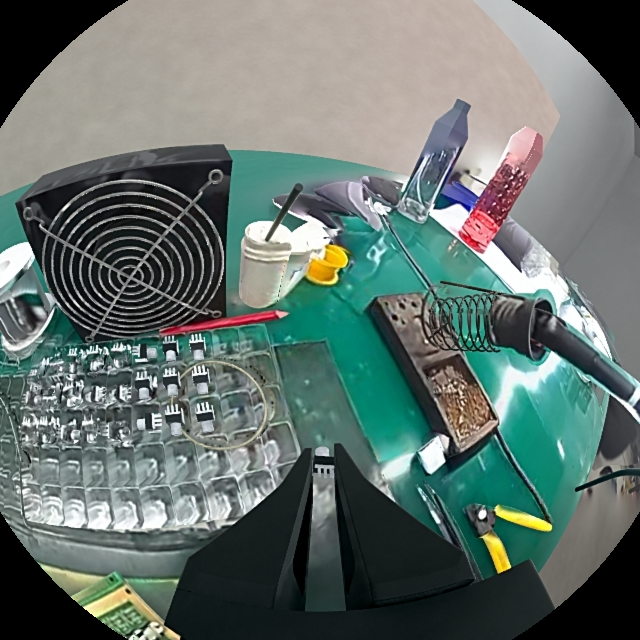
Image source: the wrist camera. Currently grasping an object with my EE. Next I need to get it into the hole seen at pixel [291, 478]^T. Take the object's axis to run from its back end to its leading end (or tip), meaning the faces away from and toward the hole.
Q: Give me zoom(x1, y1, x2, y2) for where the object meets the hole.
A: zoom(230, 410, 360, 540)
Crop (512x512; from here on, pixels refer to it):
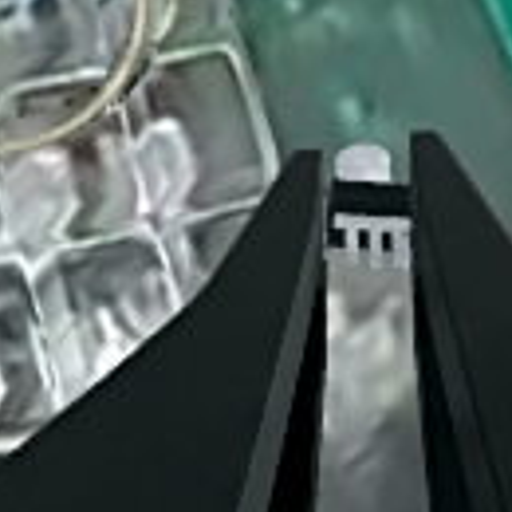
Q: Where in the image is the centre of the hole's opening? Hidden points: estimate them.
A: [243, 271]
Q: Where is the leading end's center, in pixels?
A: [355, 232]
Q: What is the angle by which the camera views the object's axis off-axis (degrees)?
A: 27°
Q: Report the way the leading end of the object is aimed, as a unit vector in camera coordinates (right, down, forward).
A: [-0.22, 0.82, 0.53]
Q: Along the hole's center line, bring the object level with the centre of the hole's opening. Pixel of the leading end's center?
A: [308, 253]
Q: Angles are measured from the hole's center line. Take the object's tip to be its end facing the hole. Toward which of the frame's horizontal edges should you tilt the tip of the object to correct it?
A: Toward the top edge
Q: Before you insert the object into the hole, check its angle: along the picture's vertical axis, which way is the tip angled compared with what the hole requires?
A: Down
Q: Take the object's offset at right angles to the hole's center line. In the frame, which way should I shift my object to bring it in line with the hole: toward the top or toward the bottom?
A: bottom
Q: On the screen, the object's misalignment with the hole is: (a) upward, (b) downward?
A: (a) upward
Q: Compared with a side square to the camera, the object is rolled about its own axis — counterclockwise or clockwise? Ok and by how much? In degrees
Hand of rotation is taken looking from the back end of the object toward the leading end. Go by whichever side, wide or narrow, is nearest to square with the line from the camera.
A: Counterclockwise, 28°
